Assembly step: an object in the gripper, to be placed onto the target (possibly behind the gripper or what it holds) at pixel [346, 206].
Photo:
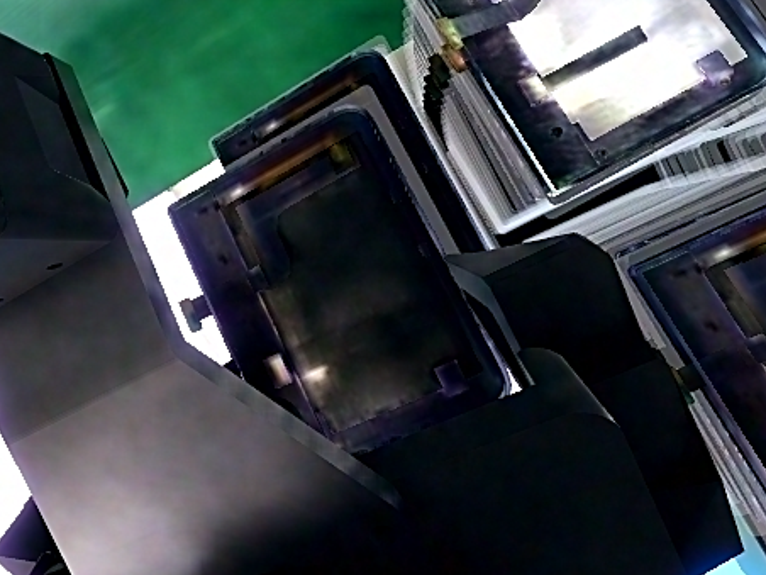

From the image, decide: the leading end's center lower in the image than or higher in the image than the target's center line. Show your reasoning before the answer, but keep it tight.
Leading end at (330, 291), target at (346, 206)
Gap along the axis ≈ 26.3 mm
Pushed straight on, it lands at (343, 285)
Its miss has a component of 78.7 px down in the image
Scale that way ≈ 2.23 px/mm
Offset = 78.7 / 2.23 = 35.3 mm
=> lower
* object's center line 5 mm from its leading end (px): (327, 293)
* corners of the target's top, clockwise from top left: (209, 140), (375, 39), (510, 284), (317, 372)
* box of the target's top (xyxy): [209, 39, 510, 372]
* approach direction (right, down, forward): [0.25, 0.03, 0.97]
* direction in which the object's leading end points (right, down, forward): [0.24, 0.03, 0.97]
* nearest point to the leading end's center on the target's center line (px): (334, 201)
